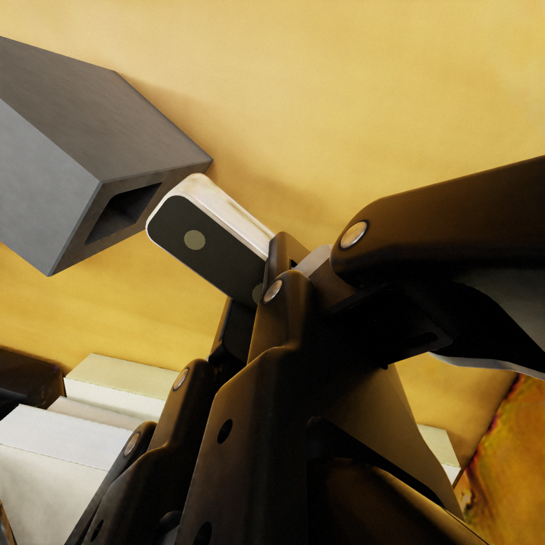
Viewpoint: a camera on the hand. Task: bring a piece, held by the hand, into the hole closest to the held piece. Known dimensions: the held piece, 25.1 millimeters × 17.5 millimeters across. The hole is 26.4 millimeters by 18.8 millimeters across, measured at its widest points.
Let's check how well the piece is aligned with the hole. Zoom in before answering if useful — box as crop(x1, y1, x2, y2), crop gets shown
crop(0, 0, 320, 320)
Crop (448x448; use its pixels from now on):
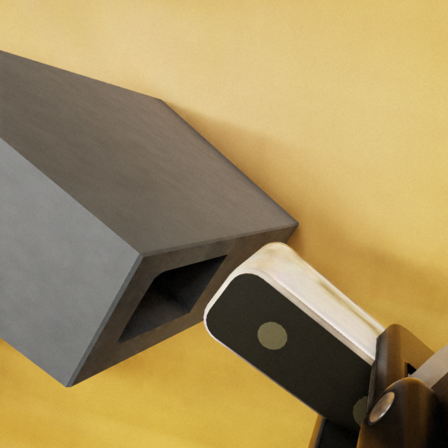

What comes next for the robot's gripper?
Tilt the piece's back end 3.0° toward the bottom of the picture and 9.5° nearer to the camera, pivoting on its leading end. Roll it 3.3° anticlockwise, as seen from its back end. Move the piece 11.4 mm toward the bottom of the picture and 5.6 mm further from the camera. Then slide it straight in.

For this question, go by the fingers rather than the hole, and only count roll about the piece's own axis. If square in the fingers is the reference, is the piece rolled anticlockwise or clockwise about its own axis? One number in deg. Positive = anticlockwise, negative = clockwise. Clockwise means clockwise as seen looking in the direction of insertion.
-1.7

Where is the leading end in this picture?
(235, 275)

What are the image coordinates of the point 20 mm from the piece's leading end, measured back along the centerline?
(312, 336)

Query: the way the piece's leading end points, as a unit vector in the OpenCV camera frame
[-0.74, -0.59, -0.31]

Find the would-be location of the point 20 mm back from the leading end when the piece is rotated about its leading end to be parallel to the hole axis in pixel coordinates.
(310, 339)

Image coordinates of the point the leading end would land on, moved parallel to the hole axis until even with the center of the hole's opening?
(205, 249)
